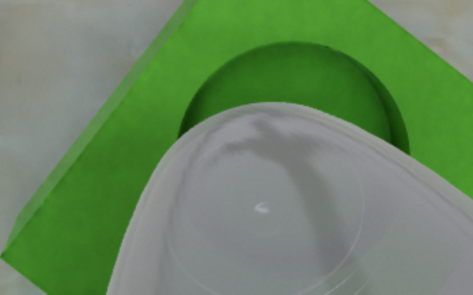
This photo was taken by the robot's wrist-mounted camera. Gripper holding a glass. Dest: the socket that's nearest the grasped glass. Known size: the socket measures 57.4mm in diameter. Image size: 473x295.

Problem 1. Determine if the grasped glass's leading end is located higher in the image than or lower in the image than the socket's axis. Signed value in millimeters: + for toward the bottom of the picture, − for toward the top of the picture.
2.3
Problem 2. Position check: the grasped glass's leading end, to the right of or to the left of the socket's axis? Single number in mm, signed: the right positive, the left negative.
-14.1
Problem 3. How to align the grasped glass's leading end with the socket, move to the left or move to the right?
Right
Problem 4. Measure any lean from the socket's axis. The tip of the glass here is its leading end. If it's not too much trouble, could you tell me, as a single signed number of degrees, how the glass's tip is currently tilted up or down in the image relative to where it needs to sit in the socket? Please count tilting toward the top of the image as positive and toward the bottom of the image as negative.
+16.5°
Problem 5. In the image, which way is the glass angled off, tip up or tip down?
Tip up
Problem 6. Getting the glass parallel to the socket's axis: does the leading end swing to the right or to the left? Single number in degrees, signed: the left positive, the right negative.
-1.1
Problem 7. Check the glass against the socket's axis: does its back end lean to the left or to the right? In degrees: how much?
1.1° right
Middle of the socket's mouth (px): (293, 159)
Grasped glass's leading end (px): (263, 212)
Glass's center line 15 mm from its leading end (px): (281, 260)
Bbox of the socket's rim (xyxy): [175, 41, 409, 278]
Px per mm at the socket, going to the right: 4.1
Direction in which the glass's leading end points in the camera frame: [-0.05, -0.26, 0.96]
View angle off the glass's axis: 34.7°
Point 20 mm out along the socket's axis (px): (314, 180)
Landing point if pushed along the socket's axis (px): (235, 169)
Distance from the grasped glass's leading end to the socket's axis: 14.3 mm
